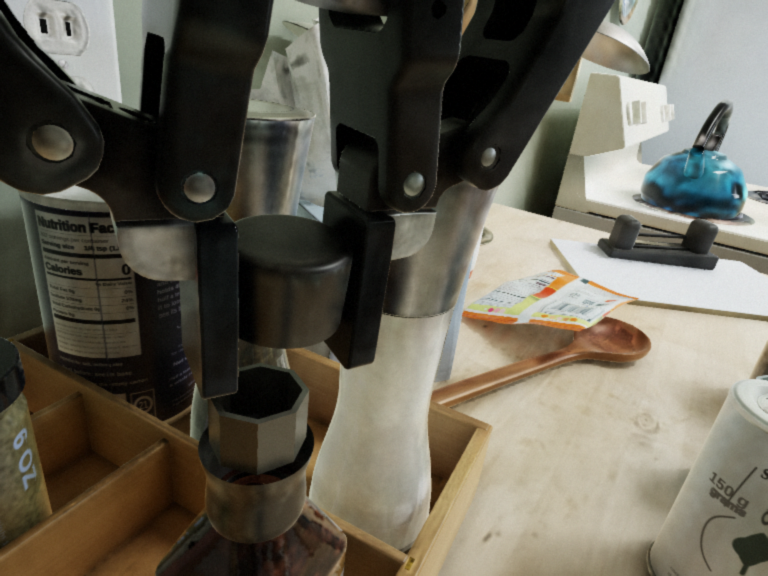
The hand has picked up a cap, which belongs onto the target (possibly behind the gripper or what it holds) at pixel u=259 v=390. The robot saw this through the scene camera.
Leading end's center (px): (281, 312)
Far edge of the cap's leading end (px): (281, 282)
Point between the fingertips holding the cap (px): (281, 358)
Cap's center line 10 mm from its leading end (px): (285, 273)
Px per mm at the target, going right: 4.6
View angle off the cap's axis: 56.8°
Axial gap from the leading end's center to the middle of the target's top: 16.6 mm
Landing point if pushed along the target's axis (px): (279, 373)
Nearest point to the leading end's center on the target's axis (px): (260, 326)

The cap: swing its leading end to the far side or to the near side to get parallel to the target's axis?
Near side

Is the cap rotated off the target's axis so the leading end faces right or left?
Left

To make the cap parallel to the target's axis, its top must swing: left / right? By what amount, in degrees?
2.4° left

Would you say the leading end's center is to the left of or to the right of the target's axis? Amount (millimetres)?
4.4 mm right

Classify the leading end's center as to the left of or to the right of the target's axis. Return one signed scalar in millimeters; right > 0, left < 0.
4.4

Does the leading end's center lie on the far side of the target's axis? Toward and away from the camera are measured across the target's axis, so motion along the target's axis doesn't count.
Yes

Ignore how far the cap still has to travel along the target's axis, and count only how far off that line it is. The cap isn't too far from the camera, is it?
Yes, it is.
